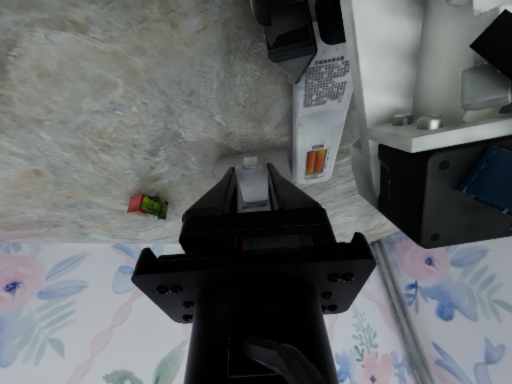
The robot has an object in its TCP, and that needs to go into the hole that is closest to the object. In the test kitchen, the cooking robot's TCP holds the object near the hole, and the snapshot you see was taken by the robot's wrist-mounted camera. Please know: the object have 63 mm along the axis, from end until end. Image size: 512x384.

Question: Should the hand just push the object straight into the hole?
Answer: Not yet. Swing the object's rear end 5° left, pivoting on its leading end. Move the object 3 mm left and 4 mm closer to the camera. Then guide it straight in.
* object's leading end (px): (255, 200)
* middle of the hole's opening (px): (254, 206)
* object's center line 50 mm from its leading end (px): (252, 173)
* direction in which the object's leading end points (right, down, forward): [0.06, 0.48, 0.87]
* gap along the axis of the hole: 2 mm
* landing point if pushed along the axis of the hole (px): (256, 201)
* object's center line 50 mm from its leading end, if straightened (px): (246, 174)
